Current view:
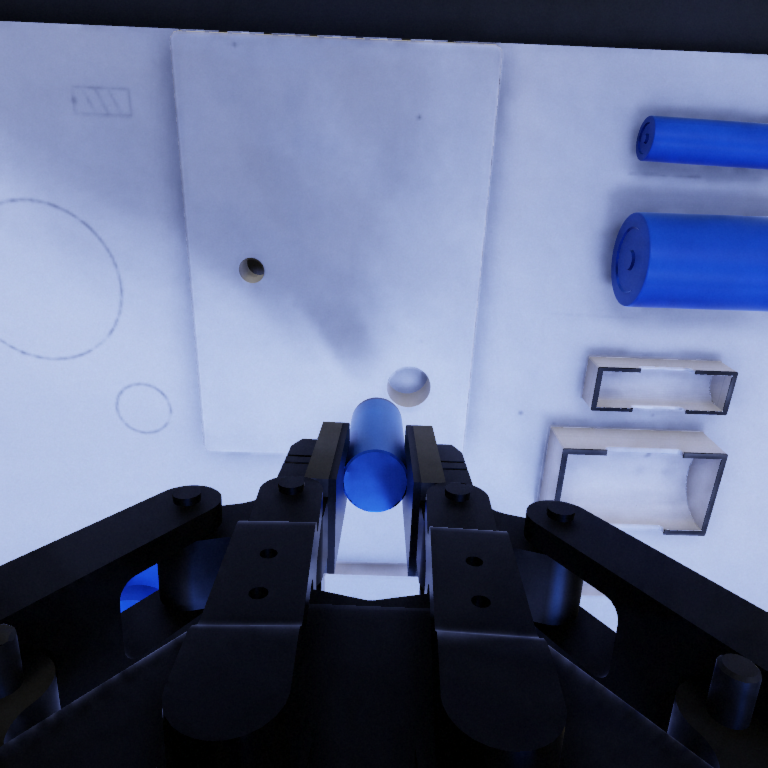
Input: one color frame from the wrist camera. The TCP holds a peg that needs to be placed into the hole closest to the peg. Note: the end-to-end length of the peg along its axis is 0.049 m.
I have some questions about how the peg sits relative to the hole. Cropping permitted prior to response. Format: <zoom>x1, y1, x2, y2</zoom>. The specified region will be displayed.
<zoom>260, 290, 530, 560</zoom>
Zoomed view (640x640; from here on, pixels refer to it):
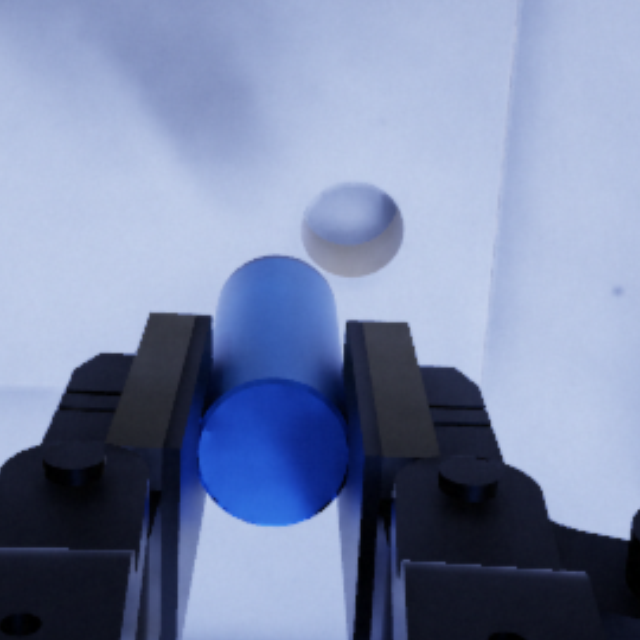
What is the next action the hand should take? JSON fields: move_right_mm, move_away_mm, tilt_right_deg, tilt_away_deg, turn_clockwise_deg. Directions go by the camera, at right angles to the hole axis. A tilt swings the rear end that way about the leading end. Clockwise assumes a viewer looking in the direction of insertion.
{"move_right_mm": 11.7, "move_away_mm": 6.8, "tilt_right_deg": 0, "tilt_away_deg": 8, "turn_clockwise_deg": 0}
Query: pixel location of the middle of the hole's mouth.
(352, 230)
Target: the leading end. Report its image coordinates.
(276, 311)
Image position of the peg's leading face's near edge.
(273, 253)
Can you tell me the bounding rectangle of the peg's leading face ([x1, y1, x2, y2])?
[216, 253, 336, 368]
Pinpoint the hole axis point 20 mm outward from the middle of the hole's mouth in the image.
(357, 281)
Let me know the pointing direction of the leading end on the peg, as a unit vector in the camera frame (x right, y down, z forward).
[0.00, -0.24, 0.97]
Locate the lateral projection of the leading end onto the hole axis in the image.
(364, 352)
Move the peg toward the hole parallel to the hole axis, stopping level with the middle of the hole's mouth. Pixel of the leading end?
(279, 195)
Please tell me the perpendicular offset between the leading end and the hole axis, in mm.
13.5 mm
